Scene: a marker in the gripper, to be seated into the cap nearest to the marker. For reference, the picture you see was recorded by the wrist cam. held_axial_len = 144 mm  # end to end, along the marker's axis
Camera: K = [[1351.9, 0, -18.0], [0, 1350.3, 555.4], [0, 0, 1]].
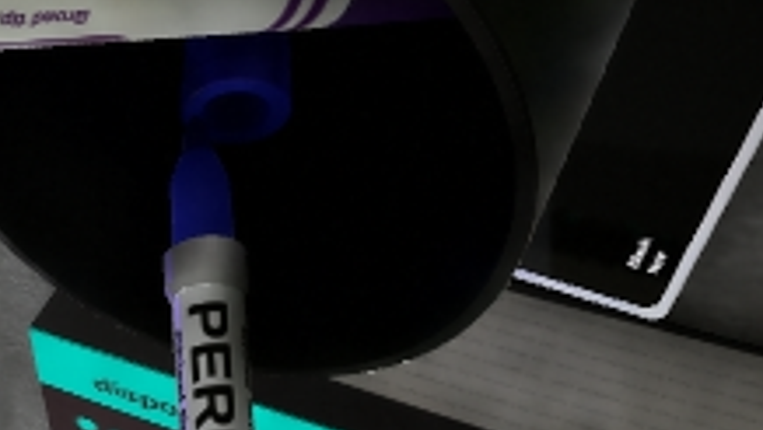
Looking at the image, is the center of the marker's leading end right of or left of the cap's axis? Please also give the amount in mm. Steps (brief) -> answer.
Leading end at (194, 118), cap at (235, 113)
Gap along the axis ≈ 1.7 mm
Pushed straight in, it lands at (195, 108)
Its miss has a component of 40.7 px left
Scale that way ≈ 6.95 px/mm
Offset = 40.7 / 6.95 = 5.9 mm
Answer: left, 5.9 mm
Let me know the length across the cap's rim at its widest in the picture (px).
66 px
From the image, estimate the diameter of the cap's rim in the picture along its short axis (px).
39 px
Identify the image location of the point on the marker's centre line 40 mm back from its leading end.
(212, 367)
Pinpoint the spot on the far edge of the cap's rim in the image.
(235, 132)
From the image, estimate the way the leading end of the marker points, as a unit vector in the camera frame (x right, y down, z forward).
[-0.01, -0.95, 0.31]
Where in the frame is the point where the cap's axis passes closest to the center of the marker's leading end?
(235, 123)
